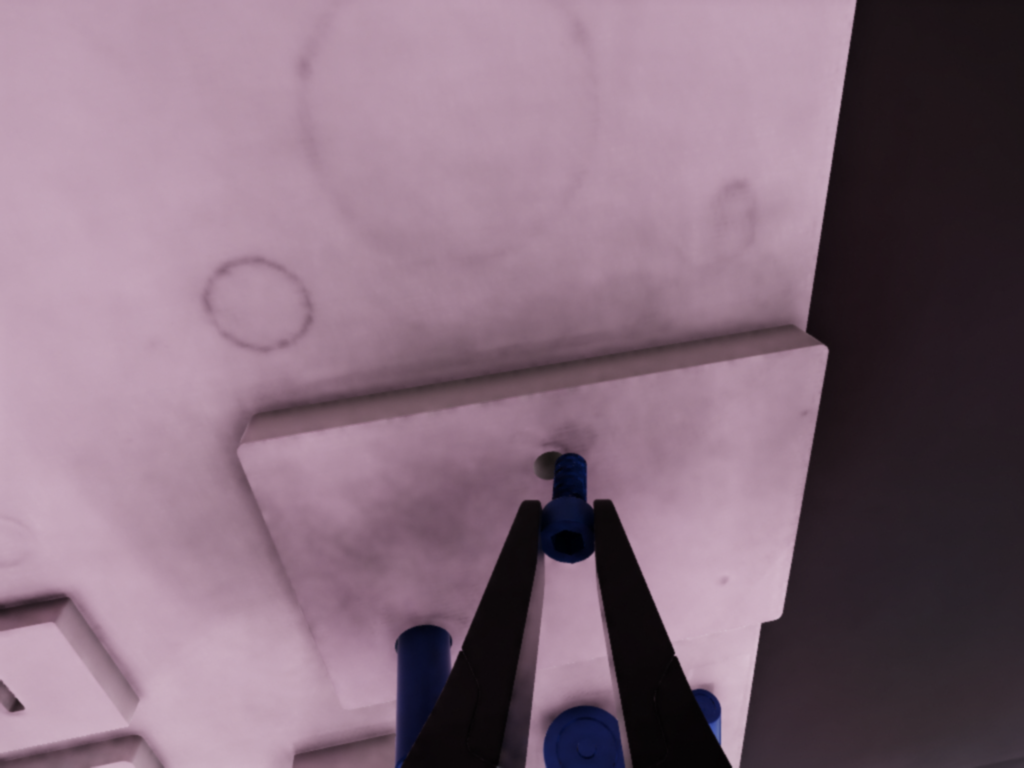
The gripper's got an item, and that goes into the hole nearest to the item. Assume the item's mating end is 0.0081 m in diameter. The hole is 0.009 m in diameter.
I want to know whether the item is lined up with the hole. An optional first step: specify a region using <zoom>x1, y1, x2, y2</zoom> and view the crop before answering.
<zoom>490, 410, 670, 590</zoom>
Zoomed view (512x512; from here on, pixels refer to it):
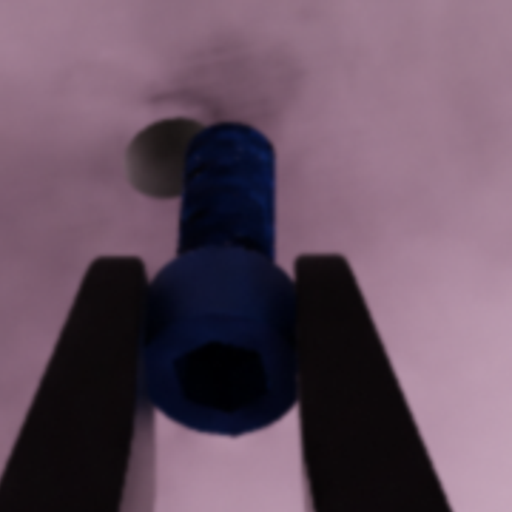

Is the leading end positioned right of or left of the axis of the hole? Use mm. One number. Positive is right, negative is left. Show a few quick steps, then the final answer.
Leading end at (229, 155), hole at (172, 159)
Gap along the axis ≈ 3.6 mm
Pushed straight in, it lands at (220, 132)
Its miss has a component of 54.5 px right
Scale that way ≈ 10.77 px/mm
Offset = 54.5 / 10.77 = 5.1 mm
So: 5.1

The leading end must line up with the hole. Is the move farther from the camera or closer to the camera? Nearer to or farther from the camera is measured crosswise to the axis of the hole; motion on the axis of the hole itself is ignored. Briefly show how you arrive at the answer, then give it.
Leading end at (229, 155), hole at (172, 159)
Gap along the axis ≈ 3.6 mm
Pushed straight in, it lands at (220, 132)
Its miss has a component of 8.1 px closer to the camera
Scale that way ≈ 8.57 px/mm
Offset = 8.1 / 8.57 = 0.9 mm
So: Farther

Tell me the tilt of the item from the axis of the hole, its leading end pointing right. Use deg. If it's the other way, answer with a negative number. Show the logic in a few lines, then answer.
Leading end at (229, 155)
20 mm back along its center line: (223, 305)
If it were straight, that would be at (289, 301)
The difference has a component of 62.5 px left
At about 12.46 px/mm, that's 62.5 / 12.46 = 5.0 mm
Its tail end leans asin(5.0 / 20) = 14° that way, so its leading end points right
So: 14
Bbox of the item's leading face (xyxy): [184, 118, 274, 191]
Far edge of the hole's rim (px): (186, 194)
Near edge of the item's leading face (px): (217, 119)
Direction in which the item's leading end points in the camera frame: [0.11, -0.48, 0.87]
